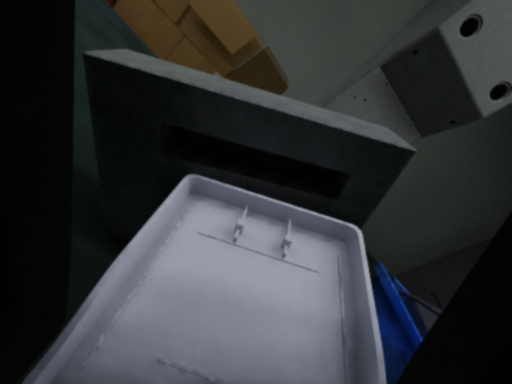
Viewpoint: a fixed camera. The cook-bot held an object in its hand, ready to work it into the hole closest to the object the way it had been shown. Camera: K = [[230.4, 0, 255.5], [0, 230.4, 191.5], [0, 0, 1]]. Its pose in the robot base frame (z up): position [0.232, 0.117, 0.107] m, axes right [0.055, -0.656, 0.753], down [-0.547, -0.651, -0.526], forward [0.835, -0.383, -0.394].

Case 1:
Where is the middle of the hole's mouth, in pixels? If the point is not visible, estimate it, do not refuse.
x=255, y=164
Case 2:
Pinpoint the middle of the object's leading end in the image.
x=270, y=207
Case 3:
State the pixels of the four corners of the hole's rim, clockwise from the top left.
x=161, y=122, x=351, y=174, x=336, y=200, x=159, y=153
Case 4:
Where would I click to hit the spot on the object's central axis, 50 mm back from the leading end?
x=230, y=355
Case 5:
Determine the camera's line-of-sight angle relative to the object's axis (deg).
42.3°
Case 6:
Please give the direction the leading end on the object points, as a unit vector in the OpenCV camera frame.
[0.22, -0.60, 0.77]
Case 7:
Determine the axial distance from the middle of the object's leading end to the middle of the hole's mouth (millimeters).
5.0 mm
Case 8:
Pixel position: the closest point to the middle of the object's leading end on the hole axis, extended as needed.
x=255, y=170
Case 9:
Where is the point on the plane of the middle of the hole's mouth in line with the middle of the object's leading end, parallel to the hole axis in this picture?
x=270, y=199
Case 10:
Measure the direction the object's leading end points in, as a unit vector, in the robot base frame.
[0.98, -0.05, 0.18]
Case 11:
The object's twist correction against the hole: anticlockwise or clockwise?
The twist correction is clockwise.
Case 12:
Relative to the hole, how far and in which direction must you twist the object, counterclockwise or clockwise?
Twist it 2.0° clockwise.
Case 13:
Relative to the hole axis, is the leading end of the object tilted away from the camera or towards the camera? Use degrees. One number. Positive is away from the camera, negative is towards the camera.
-5.1
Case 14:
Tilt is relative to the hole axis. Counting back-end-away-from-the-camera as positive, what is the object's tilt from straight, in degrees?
5.1 degrees
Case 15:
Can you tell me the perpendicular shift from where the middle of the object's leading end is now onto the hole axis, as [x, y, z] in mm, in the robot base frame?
[0.0, 15.7, 5.8]
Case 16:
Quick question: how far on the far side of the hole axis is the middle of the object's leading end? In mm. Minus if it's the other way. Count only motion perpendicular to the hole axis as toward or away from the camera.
15.5
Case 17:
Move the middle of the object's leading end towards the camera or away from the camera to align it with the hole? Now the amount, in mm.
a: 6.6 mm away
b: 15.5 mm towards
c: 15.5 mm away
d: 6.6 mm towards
b
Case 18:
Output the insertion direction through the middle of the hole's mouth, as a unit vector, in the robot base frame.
[1.00, 0.00, 0.00]
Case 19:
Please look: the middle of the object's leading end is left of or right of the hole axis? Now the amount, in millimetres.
right, 6.4 mm
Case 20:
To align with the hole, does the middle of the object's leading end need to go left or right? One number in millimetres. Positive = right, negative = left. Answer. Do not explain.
-6.4
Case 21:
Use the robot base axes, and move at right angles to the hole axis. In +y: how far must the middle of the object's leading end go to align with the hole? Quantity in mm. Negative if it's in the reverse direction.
15.7
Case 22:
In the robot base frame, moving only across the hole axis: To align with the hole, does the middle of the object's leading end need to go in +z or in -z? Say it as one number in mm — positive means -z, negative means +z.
-5.8
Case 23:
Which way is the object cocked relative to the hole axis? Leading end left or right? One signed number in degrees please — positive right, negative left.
9.7
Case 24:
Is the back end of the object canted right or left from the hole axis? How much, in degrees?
left, 9.7°
